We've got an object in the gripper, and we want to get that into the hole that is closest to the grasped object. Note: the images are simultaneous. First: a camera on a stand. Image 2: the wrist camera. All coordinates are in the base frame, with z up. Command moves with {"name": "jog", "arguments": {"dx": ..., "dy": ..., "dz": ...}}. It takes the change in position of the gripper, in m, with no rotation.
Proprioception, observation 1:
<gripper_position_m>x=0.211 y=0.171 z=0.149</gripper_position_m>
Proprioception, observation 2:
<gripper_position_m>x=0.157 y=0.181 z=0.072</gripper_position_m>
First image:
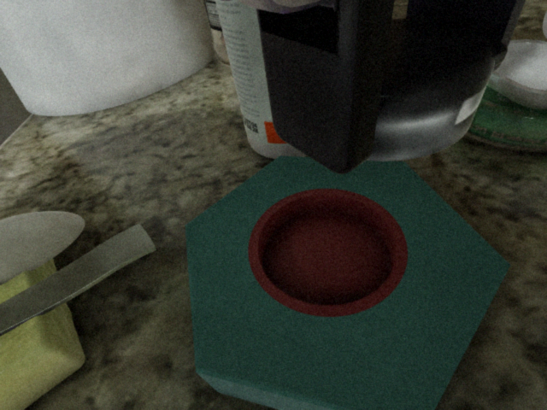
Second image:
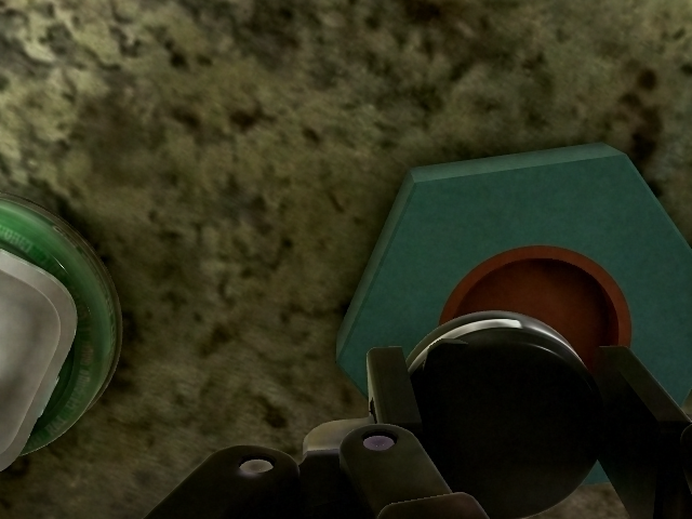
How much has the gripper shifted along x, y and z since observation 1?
x=-0.054 y=0.010 z=-0.077
